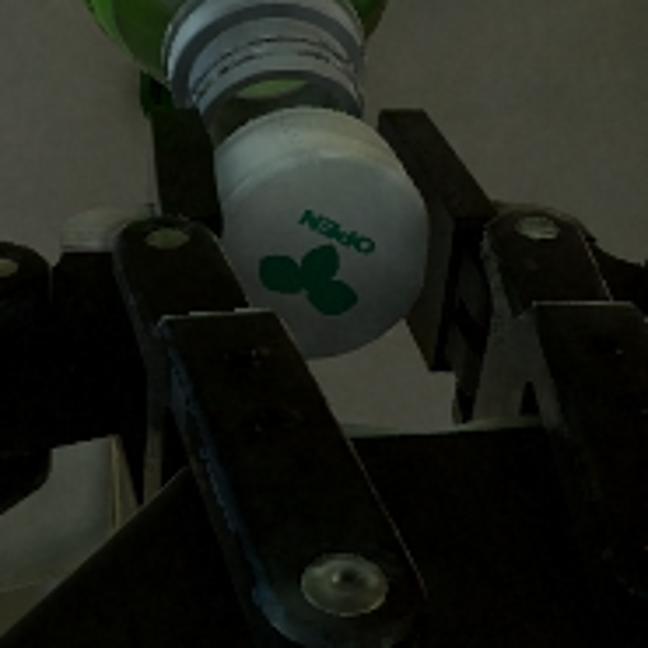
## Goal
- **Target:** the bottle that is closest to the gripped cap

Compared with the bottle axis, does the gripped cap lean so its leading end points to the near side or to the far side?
Far side
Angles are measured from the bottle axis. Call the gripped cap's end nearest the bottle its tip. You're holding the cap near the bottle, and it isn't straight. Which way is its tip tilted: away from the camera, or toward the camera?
away
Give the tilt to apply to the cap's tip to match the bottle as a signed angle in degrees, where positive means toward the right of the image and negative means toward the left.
+5°
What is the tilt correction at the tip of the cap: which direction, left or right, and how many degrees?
Right, 5°
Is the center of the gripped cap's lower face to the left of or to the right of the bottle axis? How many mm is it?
Right, 1.0 mm
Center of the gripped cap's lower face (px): (299, 207)
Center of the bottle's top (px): (279, 136)
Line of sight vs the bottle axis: 42°
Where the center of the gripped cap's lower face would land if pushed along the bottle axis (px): (286, 135)
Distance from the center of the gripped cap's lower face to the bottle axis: 1.0 mm
